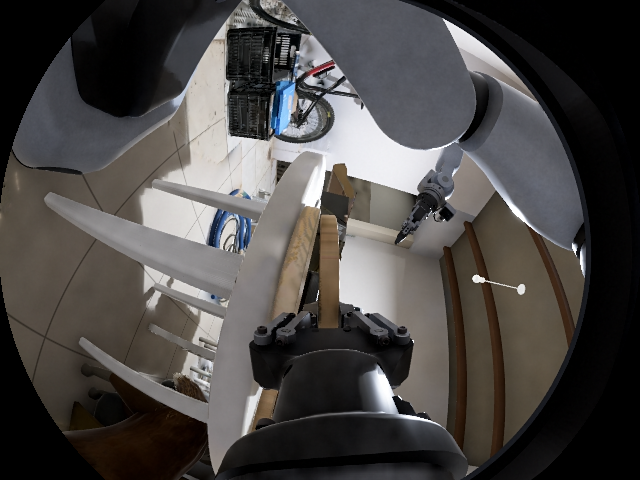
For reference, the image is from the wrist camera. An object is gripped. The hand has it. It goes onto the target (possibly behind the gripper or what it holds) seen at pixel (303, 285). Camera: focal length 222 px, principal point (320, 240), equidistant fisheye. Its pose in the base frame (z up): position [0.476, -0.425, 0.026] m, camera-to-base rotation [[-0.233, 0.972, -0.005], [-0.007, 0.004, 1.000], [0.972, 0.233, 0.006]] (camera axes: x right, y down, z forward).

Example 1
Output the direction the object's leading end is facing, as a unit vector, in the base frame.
[0.21, 0.01, -0.98]
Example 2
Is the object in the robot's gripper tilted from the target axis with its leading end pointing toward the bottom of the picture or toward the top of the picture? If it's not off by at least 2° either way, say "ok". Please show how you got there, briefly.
Leading end at (319, 290)
10 mm back along its center line: (326, 290)
If it were straight, that would be at (326, 292)
The difference has a component of 1.5 px toward the top of the picture
At about 0.72 px/mm, that's 1.5 / 0.72 = 2.1 mm
Its back end leans asin(2.1 / 10) = 12° that way, so its leading end points toward the bottom of the picture
Final answer: down
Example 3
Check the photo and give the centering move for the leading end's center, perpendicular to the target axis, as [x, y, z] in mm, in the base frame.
[-3.8, -10.6, 0.0]
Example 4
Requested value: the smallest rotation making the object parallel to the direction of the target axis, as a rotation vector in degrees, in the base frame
[-1, 12, 0]
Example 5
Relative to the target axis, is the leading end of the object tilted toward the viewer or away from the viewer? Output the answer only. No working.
away
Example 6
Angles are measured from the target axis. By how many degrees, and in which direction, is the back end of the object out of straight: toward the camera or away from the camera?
3°, toward the camera
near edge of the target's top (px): (300, 284)
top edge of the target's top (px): (320, 213)
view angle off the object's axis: 90°
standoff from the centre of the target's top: 22.8 mm
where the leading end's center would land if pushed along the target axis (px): (302, 286)
